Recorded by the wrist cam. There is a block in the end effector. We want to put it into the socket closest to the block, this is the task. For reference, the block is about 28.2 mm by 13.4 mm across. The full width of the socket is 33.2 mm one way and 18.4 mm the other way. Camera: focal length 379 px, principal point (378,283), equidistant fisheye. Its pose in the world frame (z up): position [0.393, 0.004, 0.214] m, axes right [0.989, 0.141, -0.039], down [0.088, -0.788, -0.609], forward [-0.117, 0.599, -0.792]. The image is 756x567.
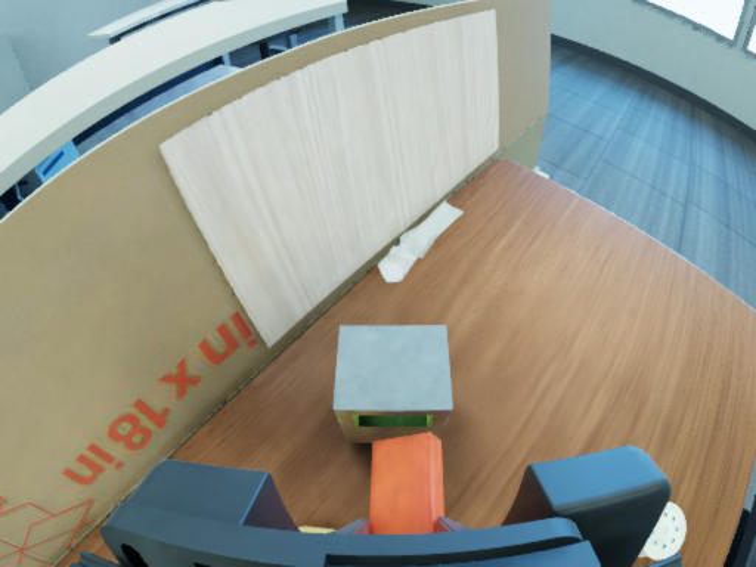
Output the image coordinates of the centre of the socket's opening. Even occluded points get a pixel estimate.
(392,421)
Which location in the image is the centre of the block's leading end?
(406,441)
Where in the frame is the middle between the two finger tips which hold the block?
(399,525)
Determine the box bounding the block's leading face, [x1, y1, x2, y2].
[372, 431, 441, 449]
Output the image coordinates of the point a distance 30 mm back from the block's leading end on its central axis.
(406,505)
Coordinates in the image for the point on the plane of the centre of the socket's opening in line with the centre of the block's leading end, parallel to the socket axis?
(406,421)
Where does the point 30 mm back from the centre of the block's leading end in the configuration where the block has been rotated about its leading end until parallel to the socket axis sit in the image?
(407,506)
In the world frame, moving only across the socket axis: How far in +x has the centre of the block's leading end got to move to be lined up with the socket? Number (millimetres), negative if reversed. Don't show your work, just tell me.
-6
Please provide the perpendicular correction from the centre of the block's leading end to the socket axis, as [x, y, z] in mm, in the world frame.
[-6.3, -0.8, 0.0]
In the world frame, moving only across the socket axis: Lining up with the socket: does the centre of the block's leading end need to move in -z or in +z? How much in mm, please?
Can't tell exactly from this view: somewhere between 3 mm -z and 8 mm +z. I'd look again from closer, or from another side.
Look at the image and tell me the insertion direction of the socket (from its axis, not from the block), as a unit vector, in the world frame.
[-0.12, 0.99, 0.00]
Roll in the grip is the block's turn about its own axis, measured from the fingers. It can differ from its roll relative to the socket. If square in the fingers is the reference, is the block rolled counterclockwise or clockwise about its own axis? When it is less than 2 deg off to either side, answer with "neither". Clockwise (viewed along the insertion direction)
Counterclockwise
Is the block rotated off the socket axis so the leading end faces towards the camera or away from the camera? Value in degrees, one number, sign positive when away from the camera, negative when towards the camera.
5
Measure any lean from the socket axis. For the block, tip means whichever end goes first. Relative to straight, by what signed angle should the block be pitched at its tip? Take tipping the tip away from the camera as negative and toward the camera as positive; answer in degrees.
+5°
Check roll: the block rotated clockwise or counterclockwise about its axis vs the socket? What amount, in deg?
Counterclockwise, 28 deg
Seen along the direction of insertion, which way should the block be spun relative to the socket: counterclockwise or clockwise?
It should be spun clockwise.
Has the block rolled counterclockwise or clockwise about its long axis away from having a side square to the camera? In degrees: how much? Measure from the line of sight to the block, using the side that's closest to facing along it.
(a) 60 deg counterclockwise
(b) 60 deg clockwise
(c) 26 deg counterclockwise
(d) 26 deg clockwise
c
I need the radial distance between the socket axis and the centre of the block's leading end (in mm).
6 mm
